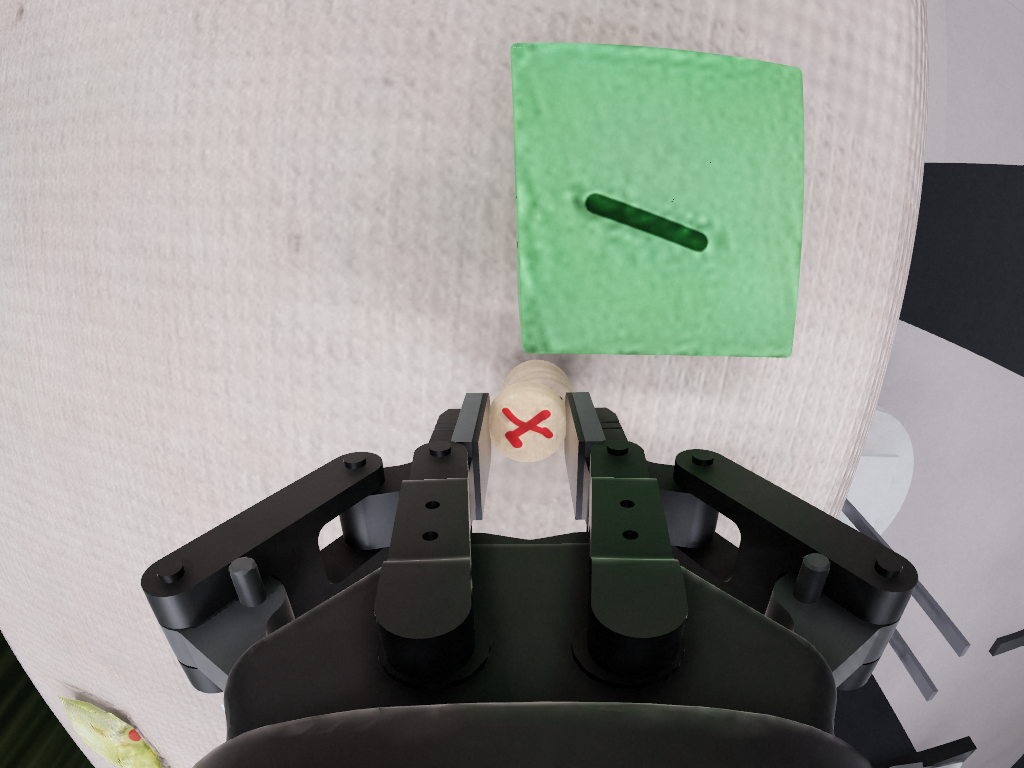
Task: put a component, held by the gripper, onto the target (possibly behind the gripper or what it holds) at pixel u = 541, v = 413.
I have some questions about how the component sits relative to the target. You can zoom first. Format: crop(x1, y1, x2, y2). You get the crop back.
crop(430, 310, 610, 490)
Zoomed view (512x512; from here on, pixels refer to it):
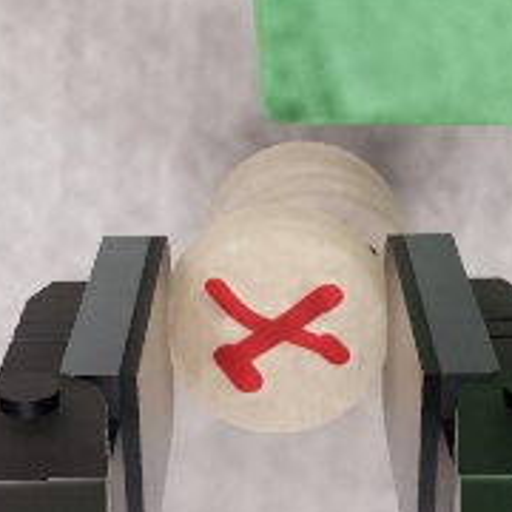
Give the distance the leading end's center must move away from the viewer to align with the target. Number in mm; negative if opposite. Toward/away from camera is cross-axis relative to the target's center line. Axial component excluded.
+1.9
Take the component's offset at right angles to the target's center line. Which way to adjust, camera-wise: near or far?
Far.
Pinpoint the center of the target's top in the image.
[317, 293]
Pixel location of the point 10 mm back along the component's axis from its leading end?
[278, 337]
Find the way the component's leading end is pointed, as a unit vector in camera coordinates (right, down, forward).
[0.02, -0.33, 0.94]
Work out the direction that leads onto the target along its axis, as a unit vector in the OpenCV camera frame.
[0.02, -0.34, 0.94]
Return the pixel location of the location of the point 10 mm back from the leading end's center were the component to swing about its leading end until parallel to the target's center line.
[278, 338]
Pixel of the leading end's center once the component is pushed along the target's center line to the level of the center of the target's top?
[277, 280]
